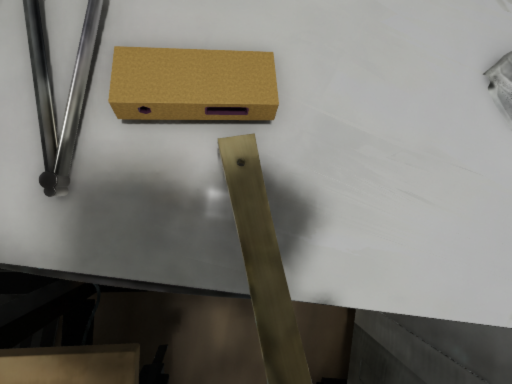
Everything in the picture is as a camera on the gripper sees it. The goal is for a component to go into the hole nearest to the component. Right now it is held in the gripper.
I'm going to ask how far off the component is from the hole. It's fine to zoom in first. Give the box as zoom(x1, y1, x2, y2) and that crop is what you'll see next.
zoom(170, 70, 400, 300)
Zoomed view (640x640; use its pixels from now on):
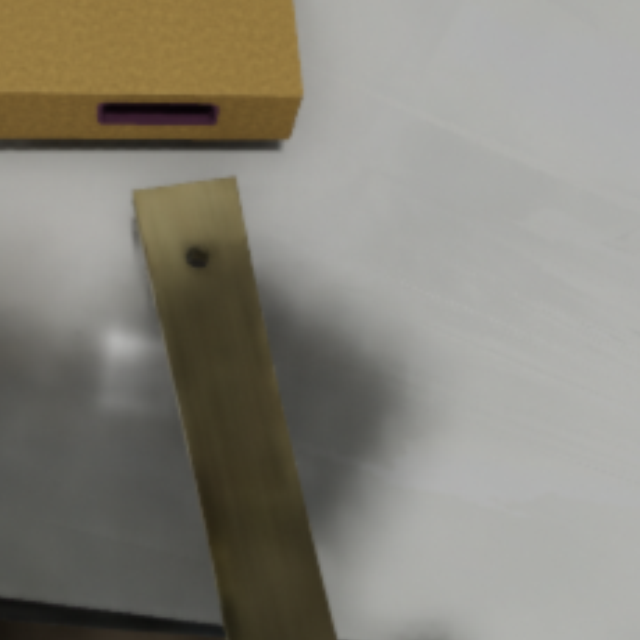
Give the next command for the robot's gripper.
Swing the component's rear end 8° left and 4° to the far side, pivoting on its leading end. Move the component 5 mm left and 3 mm to the near side. Then push it straight in.
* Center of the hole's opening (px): (158, 114)
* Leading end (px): (183, 187)
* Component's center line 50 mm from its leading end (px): (227, 381)
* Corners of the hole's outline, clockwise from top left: (101, 103), (214, 104), (211, 124), (102, 123)
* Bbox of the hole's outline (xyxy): [101, 103, 214, 124]
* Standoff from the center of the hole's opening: 19 mm
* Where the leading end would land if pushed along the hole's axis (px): (180, 119)
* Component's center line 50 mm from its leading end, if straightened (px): (194, 389)
